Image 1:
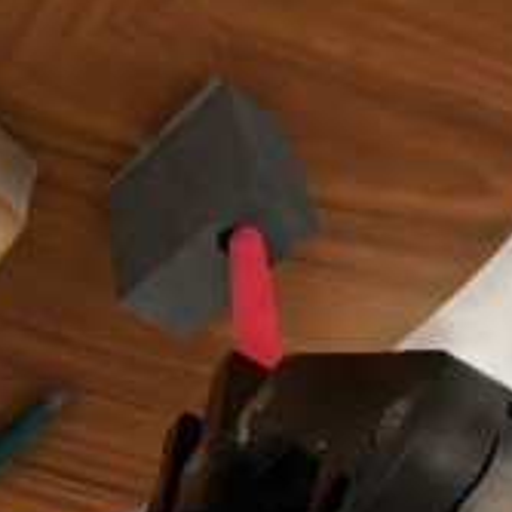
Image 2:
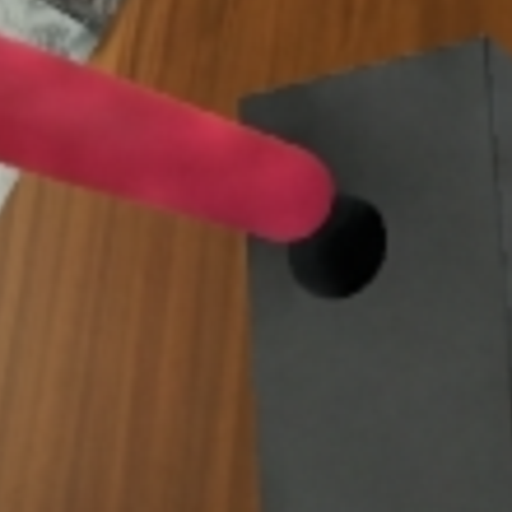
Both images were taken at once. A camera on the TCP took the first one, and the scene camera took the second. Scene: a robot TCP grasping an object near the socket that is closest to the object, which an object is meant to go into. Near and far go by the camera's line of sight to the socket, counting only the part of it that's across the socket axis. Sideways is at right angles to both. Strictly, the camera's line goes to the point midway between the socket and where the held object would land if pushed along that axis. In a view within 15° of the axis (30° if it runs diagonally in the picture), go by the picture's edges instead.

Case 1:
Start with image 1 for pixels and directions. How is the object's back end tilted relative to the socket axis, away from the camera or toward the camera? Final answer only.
toward
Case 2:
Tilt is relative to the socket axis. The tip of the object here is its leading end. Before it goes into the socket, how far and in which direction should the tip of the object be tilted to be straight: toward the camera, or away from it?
12.3° toward the camera
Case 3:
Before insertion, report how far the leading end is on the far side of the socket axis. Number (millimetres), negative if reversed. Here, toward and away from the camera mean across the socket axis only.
-3.3
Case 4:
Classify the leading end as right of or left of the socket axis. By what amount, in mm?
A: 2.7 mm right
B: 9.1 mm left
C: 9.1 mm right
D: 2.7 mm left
A
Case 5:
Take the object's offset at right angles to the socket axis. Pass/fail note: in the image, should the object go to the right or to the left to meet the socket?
To the left
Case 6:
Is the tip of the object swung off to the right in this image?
Yes.
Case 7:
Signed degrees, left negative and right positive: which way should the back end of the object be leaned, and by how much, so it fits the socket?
+4.1°
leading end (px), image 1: (245,236)
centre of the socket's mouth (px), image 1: (235,239)
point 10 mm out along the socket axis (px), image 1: (241,263)
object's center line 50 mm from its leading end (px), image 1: (257,342)
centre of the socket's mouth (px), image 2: (336,246)
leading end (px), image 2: (307,201)
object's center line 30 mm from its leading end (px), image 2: (76,124)
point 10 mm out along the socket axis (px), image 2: (288,226)
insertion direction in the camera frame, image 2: [0.58, 0.11, 0.81]
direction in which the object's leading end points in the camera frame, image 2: [0.74, 0.14, 0.66]
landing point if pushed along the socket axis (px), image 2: (322,207)
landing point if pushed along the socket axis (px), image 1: (243,228)
